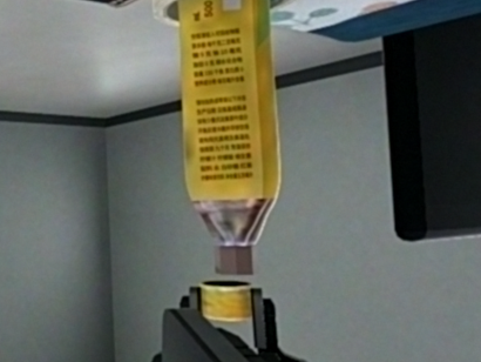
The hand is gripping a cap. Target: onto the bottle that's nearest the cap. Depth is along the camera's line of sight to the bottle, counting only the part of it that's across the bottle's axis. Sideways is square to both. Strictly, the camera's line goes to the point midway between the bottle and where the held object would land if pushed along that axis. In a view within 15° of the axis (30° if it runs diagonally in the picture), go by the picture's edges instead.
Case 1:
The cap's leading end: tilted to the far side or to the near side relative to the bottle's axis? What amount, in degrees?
1.0° to the near side
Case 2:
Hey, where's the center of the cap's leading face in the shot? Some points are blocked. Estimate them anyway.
[225, 283]
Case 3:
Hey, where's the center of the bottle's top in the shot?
[237, 273]
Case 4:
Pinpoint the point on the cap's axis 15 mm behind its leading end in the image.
[226, 305]
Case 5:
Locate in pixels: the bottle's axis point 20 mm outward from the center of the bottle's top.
[238, 303]
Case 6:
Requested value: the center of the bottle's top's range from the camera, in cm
42.8 cm
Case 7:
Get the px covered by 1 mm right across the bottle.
1.6
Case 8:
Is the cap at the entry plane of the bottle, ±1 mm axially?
No
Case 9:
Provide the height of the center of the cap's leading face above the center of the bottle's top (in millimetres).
7
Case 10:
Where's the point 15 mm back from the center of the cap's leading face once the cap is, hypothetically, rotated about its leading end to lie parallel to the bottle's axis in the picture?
[226, 305]
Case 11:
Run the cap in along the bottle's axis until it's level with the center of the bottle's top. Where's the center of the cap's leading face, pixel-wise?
[224, 272]
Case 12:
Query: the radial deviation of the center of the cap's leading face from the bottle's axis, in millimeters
8
